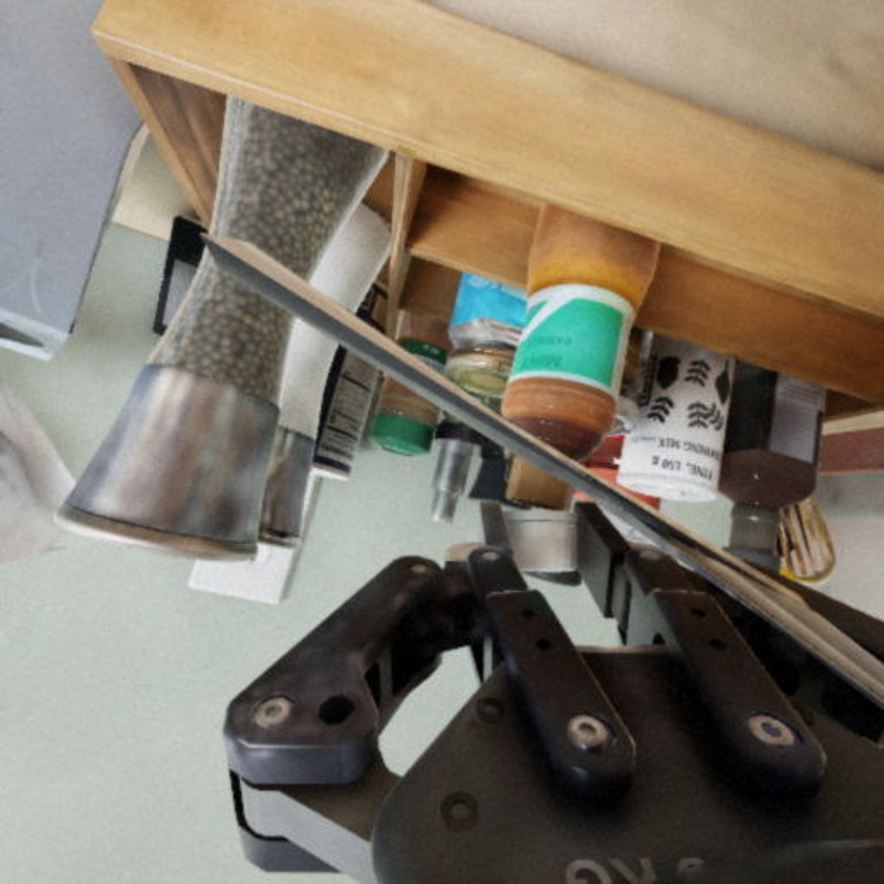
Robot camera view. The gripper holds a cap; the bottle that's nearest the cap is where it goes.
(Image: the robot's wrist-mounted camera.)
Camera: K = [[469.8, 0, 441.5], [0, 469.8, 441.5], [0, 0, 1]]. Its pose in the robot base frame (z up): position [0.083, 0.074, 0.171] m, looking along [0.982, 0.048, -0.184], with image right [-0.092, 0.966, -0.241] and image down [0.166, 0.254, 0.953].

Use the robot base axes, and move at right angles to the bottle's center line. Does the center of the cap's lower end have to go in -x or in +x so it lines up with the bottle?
+x
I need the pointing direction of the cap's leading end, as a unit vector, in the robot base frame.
[0.06, -0.23, -0.97]
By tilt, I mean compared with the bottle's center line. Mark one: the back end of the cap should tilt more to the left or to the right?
left
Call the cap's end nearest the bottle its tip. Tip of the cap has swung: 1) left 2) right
1
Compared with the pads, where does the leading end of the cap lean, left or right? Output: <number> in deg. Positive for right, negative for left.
0
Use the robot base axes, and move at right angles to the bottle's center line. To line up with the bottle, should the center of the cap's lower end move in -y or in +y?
+y
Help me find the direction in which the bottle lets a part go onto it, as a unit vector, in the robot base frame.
[0.00, 0.00, -1.00]
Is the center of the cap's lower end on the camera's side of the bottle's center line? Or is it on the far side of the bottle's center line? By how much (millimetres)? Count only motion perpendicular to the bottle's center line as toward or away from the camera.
Unclear from this view: somewhere between 21 mm to the camera's side and 6 mm to the far side. A closer look or another angle would help.
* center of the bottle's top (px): (537, 504)
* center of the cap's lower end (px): (533, 513)
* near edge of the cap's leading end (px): (534, 509)
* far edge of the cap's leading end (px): (533, 516)
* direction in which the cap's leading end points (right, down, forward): [0.01, -0.97, 0.22]
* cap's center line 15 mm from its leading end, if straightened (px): (524, 555)
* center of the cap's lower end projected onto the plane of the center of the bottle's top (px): (536, 500)
